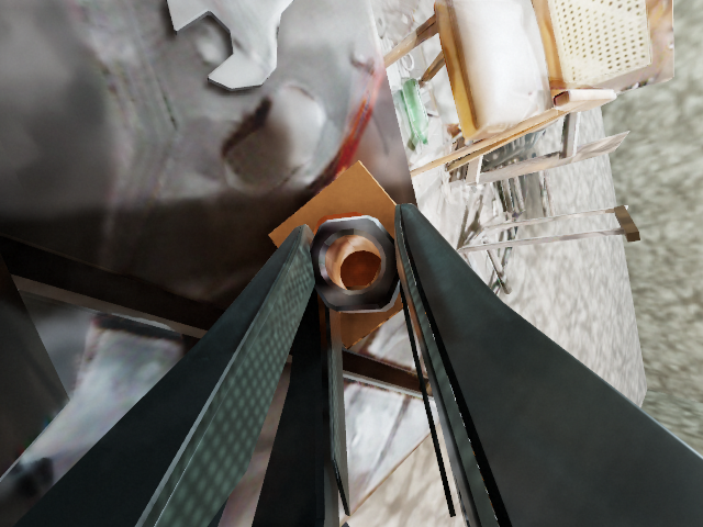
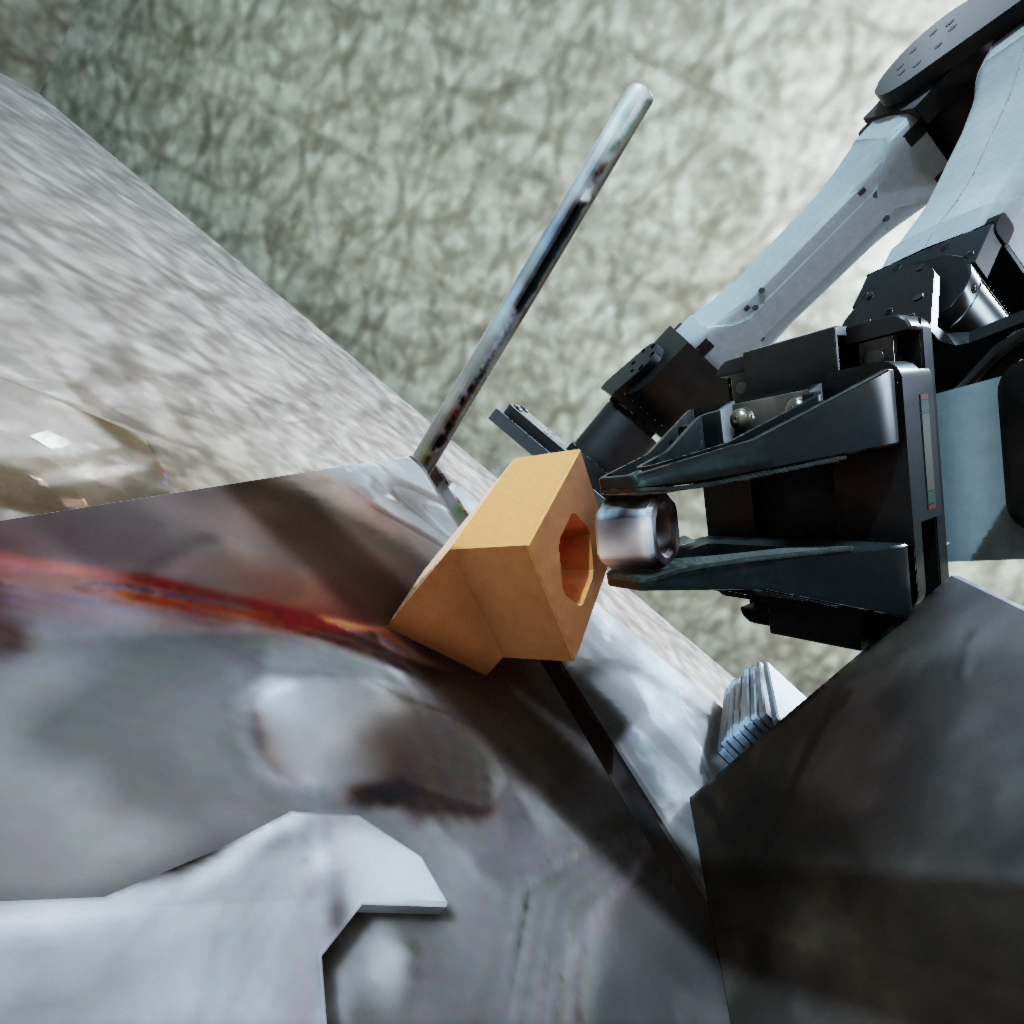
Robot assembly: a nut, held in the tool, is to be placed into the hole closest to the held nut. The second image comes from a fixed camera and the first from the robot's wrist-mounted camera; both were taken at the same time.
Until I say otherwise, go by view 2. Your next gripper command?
Tilt the nut's back end 7° further from the camera, pivoting on its leading end. Shift the nut 7 mm toward the bottom of the picture and 8 mm nearer to the camera. Then guide it straight in.
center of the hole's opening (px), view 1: (344, 249)
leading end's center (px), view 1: (363, 273)
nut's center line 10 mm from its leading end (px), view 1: (356, 266)
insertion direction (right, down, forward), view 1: [0.20, 0.09, 0.98]
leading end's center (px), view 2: (611, 532)
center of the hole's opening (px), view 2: (577, 559)
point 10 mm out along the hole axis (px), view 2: (613, 557)
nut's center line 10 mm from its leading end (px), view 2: (645, 530)
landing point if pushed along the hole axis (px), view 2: (586, 533)
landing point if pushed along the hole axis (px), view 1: (367, 275)
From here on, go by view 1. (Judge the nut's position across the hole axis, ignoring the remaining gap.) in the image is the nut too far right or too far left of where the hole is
too far right
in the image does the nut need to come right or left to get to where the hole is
left
